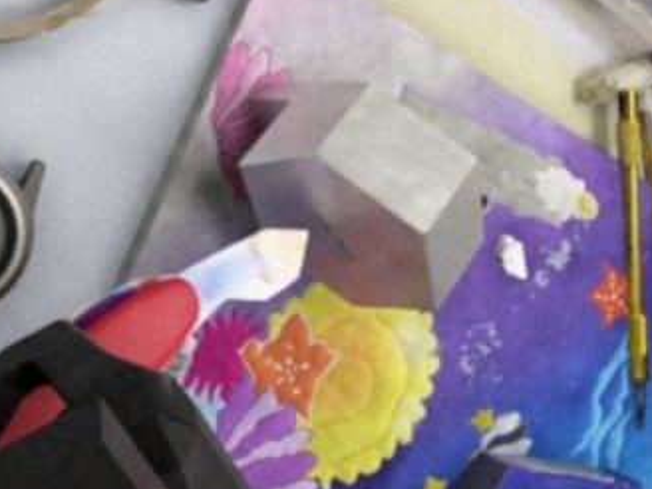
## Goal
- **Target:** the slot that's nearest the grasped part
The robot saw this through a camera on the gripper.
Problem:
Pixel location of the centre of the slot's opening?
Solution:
x=335, y=237

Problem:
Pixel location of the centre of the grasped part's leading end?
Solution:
x=307, y=231

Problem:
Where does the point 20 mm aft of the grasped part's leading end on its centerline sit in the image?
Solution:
x=241, y=283

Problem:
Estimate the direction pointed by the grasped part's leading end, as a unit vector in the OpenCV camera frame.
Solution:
[0.74, -0.54, 0.39]

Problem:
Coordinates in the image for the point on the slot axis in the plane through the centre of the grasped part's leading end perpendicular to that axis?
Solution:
x=325, y=250

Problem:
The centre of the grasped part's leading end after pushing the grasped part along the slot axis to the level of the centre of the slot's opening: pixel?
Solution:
x=317, y=218

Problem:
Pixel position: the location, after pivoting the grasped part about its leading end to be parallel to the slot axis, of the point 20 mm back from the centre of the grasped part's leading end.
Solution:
x=255, y=298

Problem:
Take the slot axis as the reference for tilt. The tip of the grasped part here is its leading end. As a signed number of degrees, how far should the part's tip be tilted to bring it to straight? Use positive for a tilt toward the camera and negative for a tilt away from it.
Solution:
+2°

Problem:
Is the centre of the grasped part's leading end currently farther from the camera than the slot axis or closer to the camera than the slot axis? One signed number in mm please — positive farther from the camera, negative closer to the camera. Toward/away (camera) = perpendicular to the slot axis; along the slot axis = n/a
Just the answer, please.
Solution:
-2.4

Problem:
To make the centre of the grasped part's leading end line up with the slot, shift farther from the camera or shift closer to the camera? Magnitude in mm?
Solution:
2.4 mm farther

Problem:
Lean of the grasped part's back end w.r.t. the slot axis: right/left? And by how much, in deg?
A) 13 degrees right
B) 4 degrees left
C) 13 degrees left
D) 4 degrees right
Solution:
C

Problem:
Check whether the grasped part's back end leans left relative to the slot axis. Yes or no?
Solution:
Yes
